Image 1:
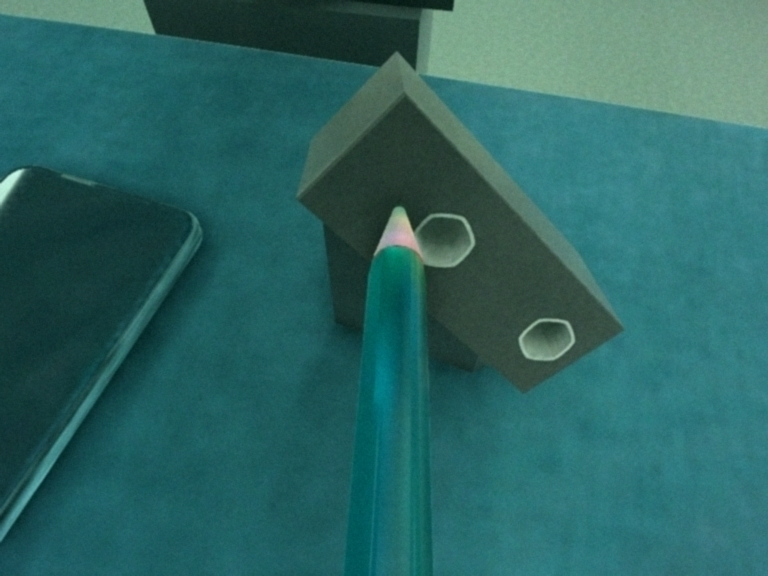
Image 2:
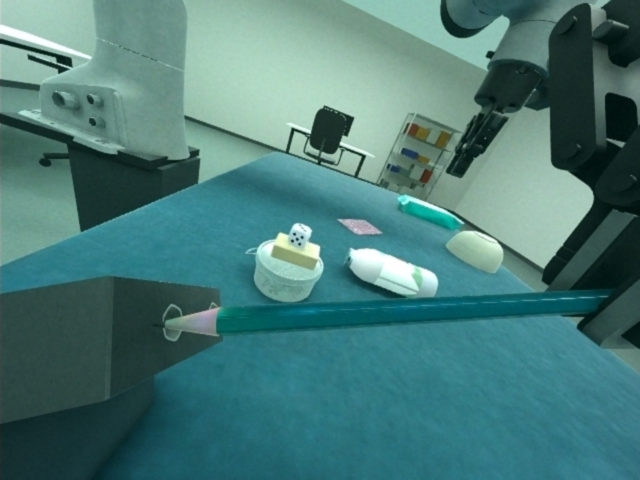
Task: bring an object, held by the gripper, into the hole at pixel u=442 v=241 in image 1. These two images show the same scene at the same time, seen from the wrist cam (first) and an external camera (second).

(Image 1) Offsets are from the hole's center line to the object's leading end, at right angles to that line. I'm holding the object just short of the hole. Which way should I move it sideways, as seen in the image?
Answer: Right.
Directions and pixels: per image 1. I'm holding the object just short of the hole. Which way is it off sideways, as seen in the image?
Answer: Left.
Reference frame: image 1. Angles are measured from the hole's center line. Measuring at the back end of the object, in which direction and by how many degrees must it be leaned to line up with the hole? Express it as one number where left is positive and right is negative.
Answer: -5°
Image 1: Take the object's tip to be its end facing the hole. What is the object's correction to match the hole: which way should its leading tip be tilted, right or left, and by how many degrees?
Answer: Left, 5 degrees
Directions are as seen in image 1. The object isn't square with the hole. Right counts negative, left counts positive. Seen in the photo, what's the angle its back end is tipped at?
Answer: 5°
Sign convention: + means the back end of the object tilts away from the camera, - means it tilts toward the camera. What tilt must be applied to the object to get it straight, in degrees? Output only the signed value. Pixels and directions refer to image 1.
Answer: -8
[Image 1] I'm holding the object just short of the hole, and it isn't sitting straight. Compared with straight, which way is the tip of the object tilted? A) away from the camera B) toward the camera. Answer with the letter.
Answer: B
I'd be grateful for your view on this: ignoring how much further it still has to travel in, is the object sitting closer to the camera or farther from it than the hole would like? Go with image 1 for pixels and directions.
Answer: closer
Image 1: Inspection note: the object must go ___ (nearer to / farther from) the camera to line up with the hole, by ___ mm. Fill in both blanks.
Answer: Farther from, 9.1 mm
